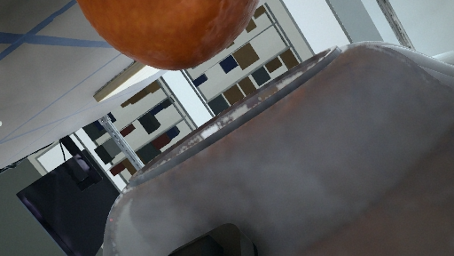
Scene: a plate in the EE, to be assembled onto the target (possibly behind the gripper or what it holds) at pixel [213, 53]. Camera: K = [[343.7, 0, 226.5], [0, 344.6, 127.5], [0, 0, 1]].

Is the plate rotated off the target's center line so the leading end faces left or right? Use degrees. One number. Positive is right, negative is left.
1

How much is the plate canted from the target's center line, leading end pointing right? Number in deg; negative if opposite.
1

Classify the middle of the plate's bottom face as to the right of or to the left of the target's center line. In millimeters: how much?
Left, 8 mm

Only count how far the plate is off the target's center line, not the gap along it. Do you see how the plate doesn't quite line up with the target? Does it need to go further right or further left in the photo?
It needs to go further right.

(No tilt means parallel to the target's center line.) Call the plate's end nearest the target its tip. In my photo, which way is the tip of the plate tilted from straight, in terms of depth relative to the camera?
Away from the camera

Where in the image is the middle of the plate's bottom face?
(230, 111)

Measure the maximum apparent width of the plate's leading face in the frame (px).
249 px

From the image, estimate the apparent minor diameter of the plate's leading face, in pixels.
14 px

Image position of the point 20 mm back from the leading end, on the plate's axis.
(254, 149)

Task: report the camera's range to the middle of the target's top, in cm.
15.1 cm

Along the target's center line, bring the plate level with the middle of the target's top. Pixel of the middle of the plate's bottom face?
(198, 64)
